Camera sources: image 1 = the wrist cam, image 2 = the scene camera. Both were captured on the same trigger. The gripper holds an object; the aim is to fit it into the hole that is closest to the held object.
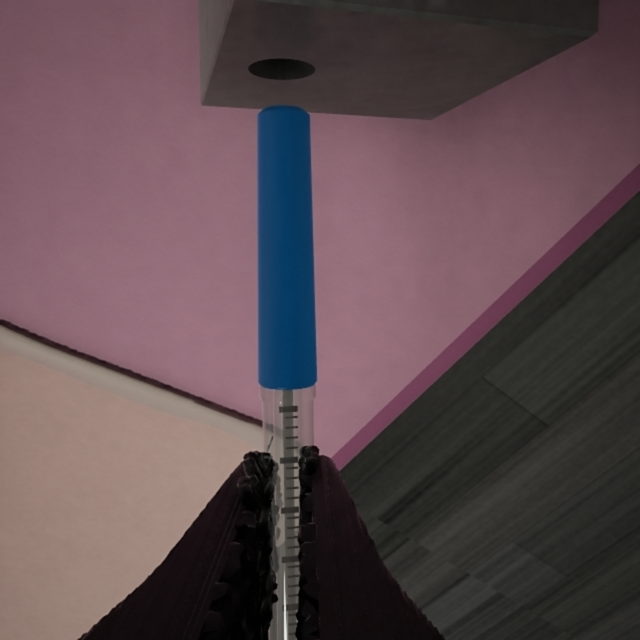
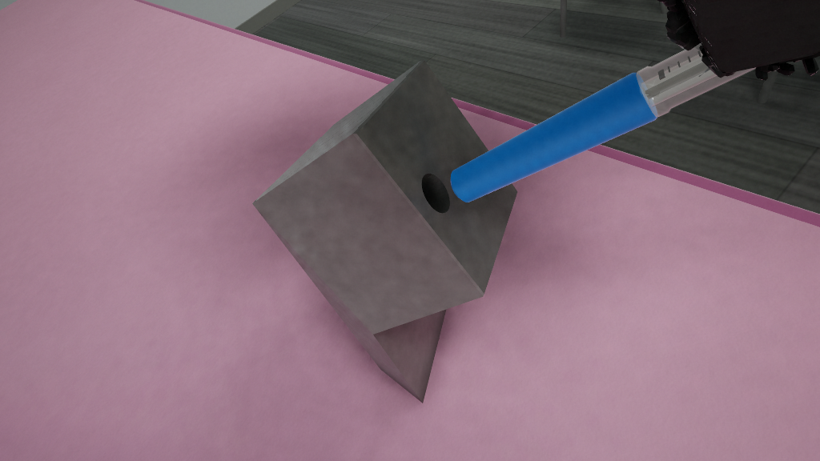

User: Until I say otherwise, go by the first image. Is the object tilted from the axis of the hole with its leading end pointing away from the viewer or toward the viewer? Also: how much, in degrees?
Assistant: toward, 1°
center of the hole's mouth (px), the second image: (436, 193)
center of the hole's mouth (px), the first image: (281, 69)
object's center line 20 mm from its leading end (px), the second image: (539, 147)
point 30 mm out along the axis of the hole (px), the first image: (283, 278)
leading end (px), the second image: (458, 187)
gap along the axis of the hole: 5 mm
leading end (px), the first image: (283, 110)
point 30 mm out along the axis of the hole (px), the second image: (556, 130)
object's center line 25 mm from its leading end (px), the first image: (286, 280)
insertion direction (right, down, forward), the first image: [0.00, -1.00, -0.09]
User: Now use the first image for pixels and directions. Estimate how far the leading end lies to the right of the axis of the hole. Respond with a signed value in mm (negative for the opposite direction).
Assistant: 0
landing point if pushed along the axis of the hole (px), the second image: (440, 196)
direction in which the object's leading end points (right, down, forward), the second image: [-0.74, 0.35, 0.57]
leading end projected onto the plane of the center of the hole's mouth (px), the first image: (283, 73)
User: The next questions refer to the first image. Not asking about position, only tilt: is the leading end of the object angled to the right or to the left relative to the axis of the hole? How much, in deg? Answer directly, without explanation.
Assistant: 0°
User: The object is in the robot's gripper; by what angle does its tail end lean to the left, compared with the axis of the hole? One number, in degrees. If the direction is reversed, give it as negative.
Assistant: 0
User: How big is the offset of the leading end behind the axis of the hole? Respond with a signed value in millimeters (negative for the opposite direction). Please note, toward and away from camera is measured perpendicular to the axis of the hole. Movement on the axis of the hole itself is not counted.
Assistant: 2
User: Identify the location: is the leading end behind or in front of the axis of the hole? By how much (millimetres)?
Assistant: behind, 2 mm
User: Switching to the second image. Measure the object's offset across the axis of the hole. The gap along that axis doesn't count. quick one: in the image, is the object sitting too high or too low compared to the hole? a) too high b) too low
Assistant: b
